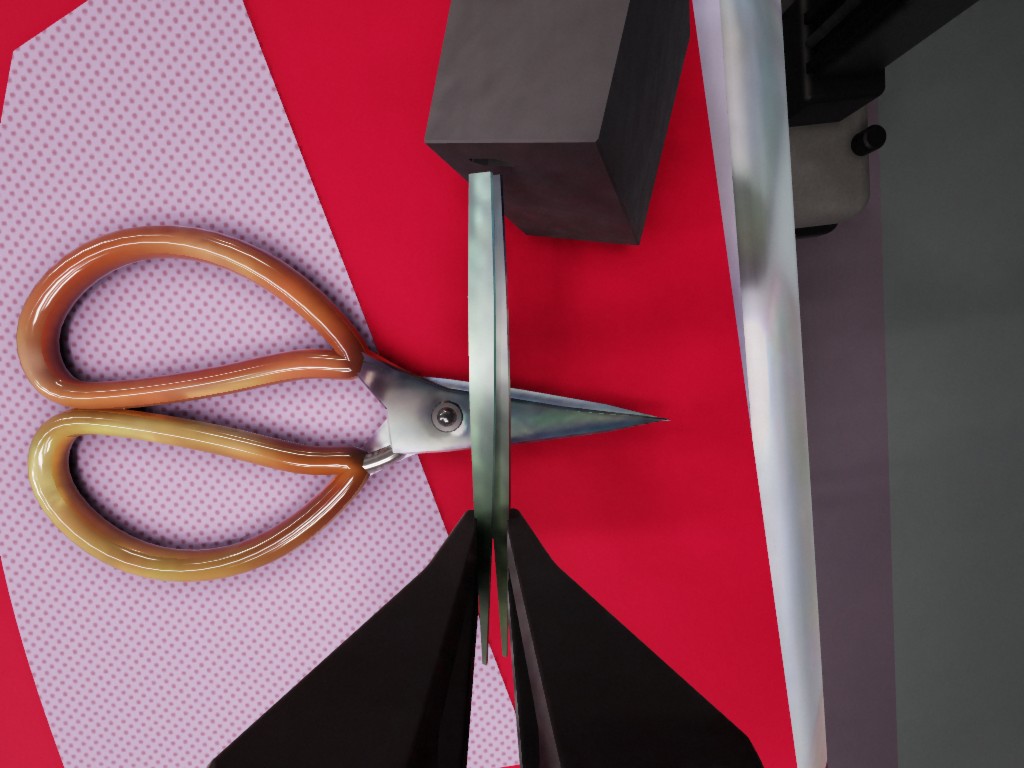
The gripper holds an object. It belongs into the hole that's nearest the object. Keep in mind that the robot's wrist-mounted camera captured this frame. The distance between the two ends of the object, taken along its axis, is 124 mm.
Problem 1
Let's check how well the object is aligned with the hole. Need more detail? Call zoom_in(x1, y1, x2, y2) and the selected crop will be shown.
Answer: zoom_in(310, 30, 650, 370)
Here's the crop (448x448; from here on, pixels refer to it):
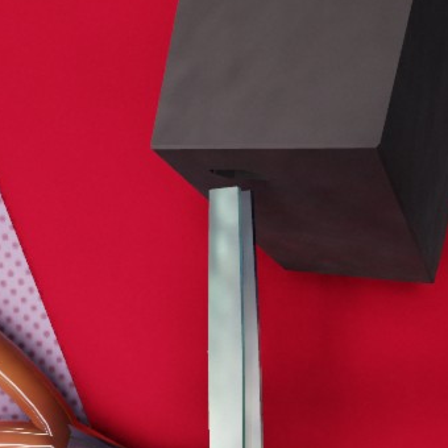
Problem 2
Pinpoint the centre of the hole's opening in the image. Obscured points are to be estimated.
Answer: (238, 174)
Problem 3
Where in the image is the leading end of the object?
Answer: (230, 188)
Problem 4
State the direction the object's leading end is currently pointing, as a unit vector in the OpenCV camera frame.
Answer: [-0.01, -0.97, -0.24]
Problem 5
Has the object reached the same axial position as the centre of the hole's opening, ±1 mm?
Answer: no
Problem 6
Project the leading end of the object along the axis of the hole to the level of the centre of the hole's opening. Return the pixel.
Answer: (239, 148)
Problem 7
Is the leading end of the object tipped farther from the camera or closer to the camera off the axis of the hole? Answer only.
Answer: closer
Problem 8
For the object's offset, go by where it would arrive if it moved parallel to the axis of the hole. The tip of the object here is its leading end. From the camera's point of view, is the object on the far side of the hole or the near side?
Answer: The near side
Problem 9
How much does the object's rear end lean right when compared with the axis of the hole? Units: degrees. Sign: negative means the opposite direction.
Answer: 14
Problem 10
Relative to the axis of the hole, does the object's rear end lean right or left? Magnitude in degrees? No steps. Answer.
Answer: right, 14 degrees
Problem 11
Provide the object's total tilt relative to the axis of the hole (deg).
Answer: 16 degrees
